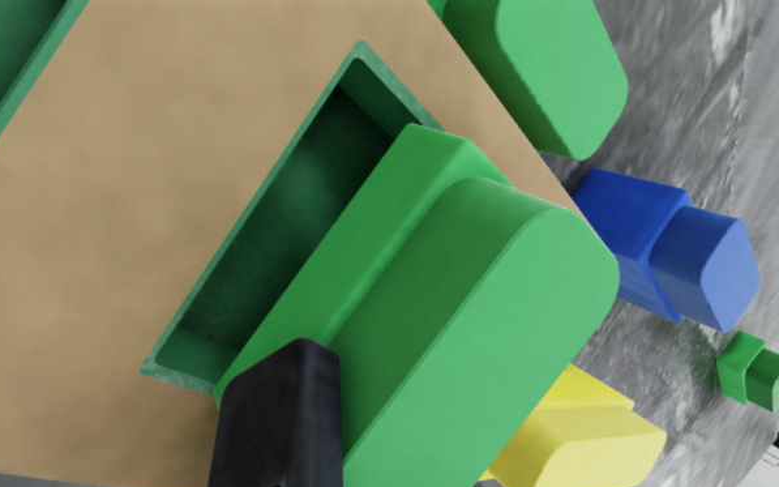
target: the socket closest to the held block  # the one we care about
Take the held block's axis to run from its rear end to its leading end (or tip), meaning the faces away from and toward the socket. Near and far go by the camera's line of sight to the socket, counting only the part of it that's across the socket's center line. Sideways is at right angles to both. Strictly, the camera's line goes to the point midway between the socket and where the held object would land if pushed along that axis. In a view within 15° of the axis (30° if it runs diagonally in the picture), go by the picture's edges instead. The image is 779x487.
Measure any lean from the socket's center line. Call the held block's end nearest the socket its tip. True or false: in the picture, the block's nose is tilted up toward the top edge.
True
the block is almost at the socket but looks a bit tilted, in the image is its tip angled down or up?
its tip is angled up.
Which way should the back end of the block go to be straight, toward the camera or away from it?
Away from the camera, by 5.2°.
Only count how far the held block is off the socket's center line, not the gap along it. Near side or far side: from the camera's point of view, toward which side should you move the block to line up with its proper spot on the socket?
Near side
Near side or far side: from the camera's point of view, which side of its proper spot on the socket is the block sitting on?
Far side
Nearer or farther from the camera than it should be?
farther
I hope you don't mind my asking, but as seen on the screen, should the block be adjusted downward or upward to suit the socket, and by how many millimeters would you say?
Upward, 1.6 mm
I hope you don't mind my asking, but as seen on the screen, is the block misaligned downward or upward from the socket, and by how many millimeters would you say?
Downward, 1.6 mm
